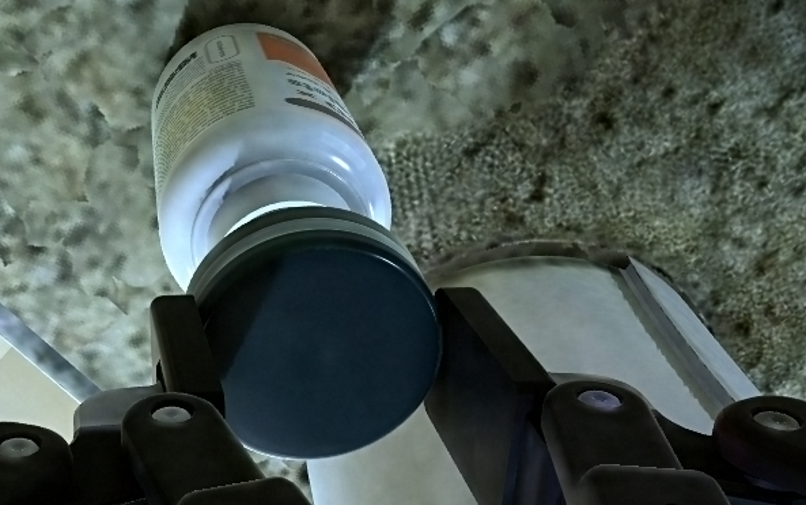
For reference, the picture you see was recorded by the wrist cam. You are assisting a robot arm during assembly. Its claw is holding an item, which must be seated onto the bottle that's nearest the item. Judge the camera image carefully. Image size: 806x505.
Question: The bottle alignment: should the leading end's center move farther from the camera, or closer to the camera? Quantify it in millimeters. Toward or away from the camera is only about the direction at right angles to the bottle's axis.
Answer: 10.0 mm farther
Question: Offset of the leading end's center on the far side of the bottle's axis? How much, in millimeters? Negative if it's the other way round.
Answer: -10.0
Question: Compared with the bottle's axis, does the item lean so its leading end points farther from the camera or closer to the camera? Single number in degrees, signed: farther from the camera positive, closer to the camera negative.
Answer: 0
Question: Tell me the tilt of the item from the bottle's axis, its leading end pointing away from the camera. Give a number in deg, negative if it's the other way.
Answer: 0
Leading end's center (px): (302,317)
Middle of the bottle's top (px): (290,274)
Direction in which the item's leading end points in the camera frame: [-0.02, -0.48, 0.88]
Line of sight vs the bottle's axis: 28 deg
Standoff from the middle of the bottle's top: 34.3 mm
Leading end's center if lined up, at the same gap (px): (318,366)
